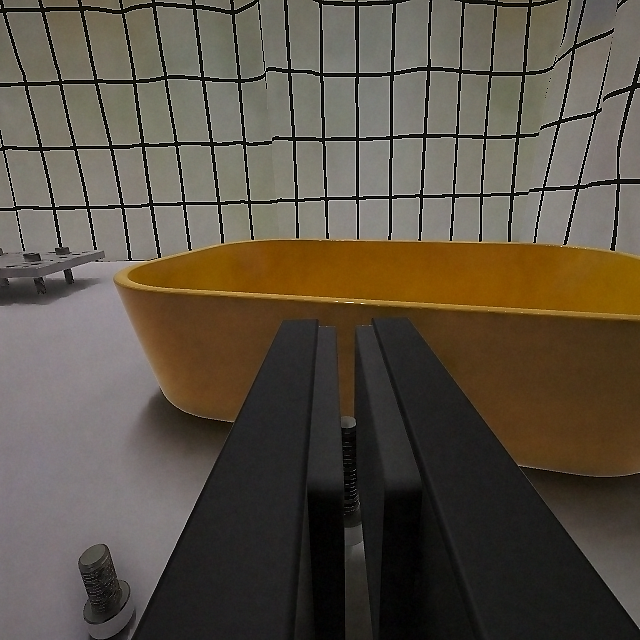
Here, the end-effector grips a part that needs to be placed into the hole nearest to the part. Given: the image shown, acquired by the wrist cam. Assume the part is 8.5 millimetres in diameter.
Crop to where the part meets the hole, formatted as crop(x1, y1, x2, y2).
crop(240, 400, 480, 640)
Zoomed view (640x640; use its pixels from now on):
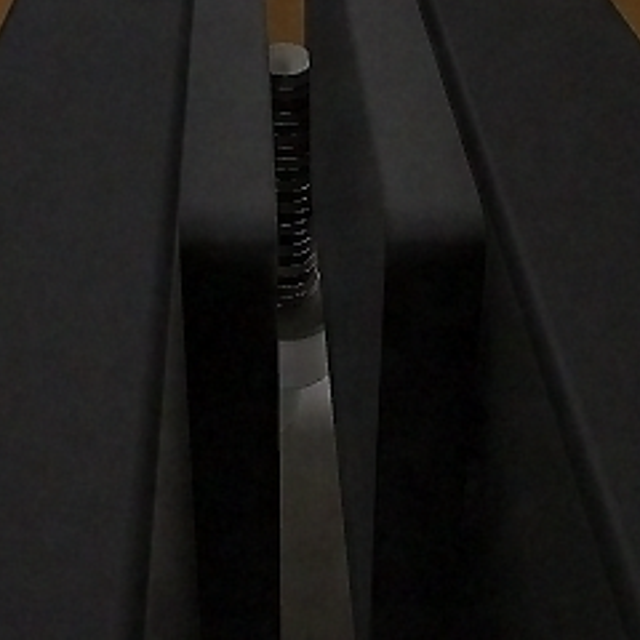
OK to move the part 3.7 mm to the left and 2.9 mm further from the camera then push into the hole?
Yes. It's already straight, so go ahead.
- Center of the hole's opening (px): (239, 385)
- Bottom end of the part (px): (286, 342)
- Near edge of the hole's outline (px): (237, 446)
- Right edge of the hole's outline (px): (300, 388)
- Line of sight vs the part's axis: 40°
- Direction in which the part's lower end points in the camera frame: [0.03, 0.95, 0.32]
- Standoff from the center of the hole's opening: 8.6 mm
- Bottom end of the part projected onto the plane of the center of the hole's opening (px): (285, 421)
